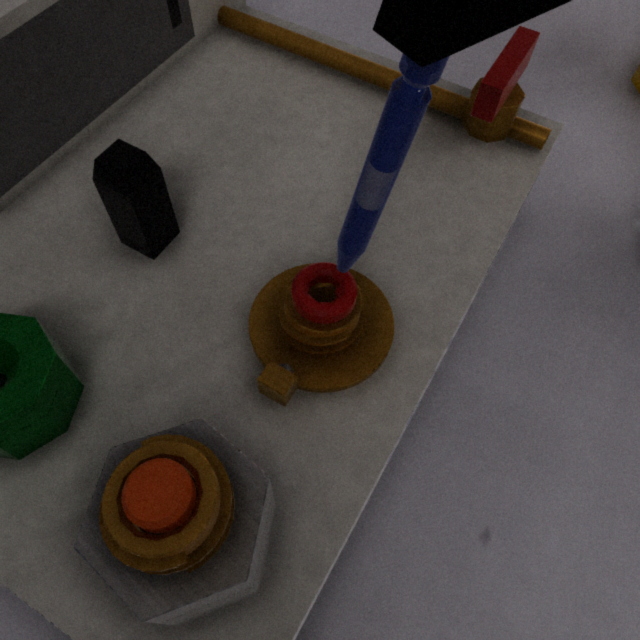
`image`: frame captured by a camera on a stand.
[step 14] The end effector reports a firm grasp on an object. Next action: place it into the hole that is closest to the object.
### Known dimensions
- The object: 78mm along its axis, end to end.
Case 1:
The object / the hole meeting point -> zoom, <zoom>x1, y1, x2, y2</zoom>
<zoom>280, 190, 410, 320</zoom>
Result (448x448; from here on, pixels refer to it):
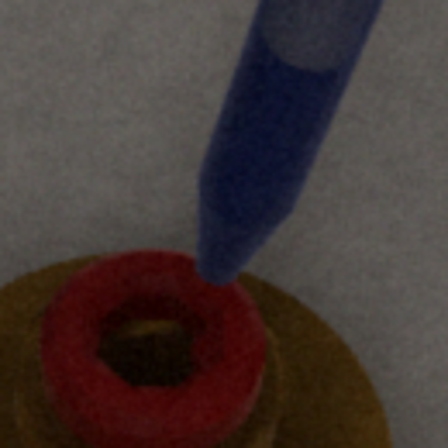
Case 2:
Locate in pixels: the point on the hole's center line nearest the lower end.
(154, 321)
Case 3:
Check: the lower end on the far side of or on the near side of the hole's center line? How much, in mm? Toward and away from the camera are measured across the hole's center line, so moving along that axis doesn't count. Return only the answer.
6 mm to the far side
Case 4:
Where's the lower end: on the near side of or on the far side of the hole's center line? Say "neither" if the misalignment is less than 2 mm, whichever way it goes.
far side
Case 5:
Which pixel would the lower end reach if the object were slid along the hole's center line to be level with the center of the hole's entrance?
(215, 278)
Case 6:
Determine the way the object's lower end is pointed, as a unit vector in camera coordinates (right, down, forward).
[-0.18, 0.48, 0.86]
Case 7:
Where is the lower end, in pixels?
(216, 268)
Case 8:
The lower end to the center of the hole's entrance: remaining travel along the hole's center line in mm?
1 mm
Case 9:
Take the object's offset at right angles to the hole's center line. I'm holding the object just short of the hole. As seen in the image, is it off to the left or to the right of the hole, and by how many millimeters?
To the right, 4 mm
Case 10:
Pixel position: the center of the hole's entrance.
(153, 331)
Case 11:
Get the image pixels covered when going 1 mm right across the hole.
12.7
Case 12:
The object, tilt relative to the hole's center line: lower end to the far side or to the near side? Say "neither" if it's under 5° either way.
neither
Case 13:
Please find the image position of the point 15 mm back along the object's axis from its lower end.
(261, 152)
